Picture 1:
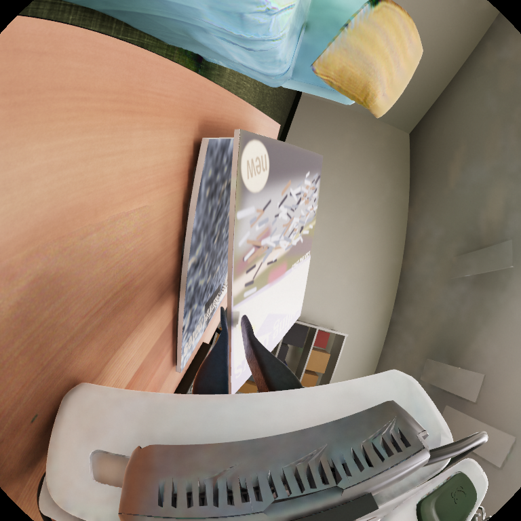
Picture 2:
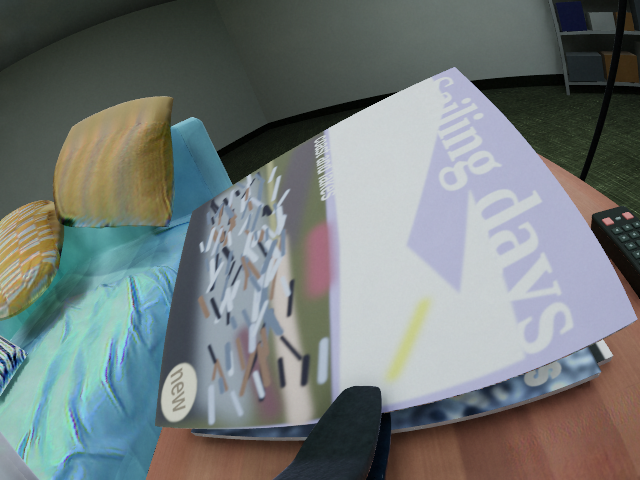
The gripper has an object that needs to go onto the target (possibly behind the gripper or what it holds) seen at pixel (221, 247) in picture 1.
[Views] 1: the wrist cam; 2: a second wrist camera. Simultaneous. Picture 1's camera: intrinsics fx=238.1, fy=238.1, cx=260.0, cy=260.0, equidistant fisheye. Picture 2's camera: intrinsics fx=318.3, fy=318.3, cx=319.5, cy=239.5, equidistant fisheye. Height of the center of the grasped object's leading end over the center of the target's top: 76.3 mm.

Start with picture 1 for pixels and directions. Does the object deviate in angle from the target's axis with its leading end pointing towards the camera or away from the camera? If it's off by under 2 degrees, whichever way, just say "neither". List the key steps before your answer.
If it were straight, the object would be seen about 92° from end-on
It's seen about 69° from end-on
Its tail end leans 92 - 69 = 23° towards the camera, so its leading end points away from the camera
So: Away
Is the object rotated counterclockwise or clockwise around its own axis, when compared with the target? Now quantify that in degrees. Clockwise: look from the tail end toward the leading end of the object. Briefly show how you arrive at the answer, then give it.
Across its leading end, its midline runs from (270, 347) to (292, 145)
Matched to the target, that would run from (271, 345) to (290, 145)
So it's rolled about 2° clockwise
So: Clockwise, 2 degrees
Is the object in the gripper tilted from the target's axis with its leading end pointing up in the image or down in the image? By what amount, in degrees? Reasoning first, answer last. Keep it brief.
Leading end at (280, 263)
10 mm back along its center line: (288, 265)
If it were straight, that would be at (289, 266)
The difference has a component of 0.1 px up in the image
At about 0.89 px/mm, that's 0.1 / 0.89 = 0.1 mm
Its tail end leans asin(0.1 / 10) = 1° that way, so its leading end points down in the image
So: Down, 1 degree
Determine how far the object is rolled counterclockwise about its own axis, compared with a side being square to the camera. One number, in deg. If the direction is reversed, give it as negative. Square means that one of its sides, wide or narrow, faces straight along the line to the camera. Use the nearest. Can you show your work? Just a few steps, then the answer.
Across its leading end, its midline runs from (270, 347) to (292, 145)
Square to the camera, that would run from (249, 365) to (309, 160)
So it's rolled about 25° counterclockwise
So: 25
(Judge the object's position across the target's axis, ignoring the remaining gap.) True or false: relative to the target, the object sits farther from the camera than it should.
False
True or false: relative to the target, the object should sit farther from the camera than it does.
True
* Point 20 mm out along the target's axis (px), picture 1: (236, 251)
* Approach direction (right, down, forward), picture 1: [-0.96, -0.29, 0.06]
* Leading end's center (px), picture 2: (315, 242)
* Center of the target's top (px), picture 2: (367, 308)
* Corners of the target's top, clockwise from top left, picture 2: (241, 269), (488, 198), (611, 365), (176, 444)
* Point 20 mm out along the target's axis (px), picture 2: (359, 288)
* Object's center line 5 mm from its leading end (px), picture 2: (310, 238)
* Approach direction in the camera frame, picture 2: [0.35, 0.81, 0.48]
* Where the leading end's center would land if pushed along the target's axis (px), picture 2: (353, 328)
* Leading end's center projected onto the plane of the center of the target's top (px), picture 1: (217, 244)
